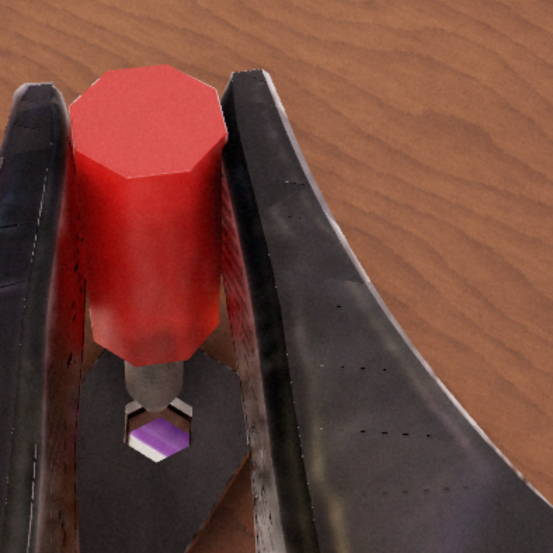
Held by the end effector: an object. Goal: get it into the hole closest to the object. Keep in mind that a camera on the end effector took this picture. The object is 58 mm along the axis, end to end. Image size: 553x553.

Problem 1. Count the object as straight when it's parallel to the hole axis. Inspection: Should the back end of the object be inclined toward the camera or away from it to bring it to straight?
The back end should be inclined 13° toward the camera.
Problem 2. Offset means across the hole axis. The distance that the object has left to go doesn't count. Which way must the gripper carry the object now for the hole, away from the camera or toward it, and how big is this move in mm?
Toward the camera, 3 mm.
